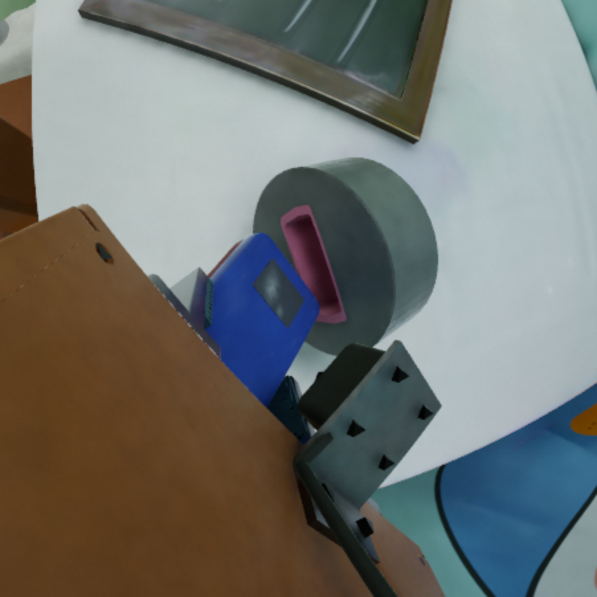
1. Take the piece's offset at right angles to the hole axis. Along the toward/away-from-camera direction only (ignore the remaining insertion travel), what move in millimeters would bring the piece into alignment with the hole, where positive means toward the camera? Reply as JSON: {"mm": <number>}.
{"mm": 3.4}
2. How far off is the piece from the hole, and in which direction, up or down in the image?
3.6 mm up
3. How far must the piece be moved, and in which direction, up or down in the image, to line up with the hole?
3.6 mm down
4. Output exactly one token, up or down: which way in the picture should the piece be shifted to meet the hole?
down
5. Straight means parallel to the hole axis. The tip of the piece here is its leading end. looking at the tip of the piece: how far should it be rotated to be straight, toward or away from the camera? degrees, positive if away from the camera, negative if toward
-11.2°
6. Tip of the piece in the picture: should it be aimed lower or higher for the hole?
lower
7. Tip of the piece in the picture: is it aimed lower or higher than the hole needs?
higher
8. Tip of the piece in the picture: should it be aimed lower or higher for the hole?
lower
